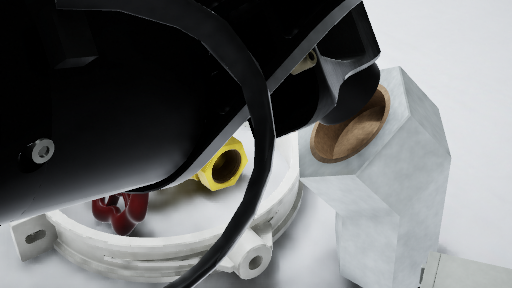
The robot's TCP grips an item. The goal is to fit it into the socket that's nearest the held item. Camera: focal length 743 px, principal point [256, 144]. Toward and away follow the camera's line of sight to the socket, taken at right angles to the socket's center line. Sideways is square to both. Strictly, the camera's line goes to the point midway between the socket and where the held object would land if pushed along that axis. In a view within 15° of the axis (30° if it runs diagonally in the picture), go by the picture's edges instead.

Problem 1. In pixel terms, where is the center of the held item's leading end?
[348, 94]
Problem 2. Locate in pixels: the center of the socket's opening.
[348, 122]
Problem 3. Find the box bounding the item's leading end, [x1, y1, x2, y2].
[317, 62, 382, 127]
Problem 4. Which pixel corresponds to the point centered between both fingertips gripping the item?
[325, 44]
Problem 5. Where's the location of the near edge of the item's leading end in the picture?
[364, 109]
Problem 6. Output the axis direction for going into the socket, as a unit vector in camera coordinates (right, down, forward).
[0.66, 0.56, 0.50]
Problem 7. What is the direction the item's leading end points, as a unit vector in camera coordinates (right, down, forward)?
[0.67, 0.58, 0.47]
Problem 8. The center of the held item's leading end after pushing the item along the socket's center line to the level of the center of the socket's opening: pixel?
[365, 111]
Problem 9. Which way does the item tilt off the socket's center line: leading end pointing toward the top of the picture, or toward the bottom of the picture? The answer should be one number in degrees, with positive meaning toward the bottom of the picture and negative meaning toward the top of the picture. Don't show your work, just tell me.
0
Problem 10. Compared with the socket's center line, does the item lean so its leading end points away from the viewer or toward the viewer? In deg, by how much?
Toward, 2°
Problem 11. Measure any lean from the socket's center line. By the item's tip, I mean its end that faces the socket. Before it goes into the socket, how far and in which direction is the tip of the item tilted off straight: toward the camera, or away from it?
2° toward the camera
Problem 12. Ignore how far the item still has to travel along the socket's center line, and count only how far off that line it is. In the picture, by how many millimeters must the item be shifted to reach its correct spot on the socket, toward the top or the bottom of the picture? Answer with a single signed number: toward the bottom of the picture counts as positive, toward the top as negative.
+6.8 mm
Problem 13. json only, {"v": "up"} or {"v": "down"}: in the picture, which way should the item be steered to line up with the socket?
{"v": "down"}
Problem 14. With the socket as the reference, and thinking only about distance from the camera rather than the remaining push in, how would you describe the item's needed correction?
Further from the camera
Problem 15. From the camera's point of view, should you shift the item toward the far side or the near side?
The far side
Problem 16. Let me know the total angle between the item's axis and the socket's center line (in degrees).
2°
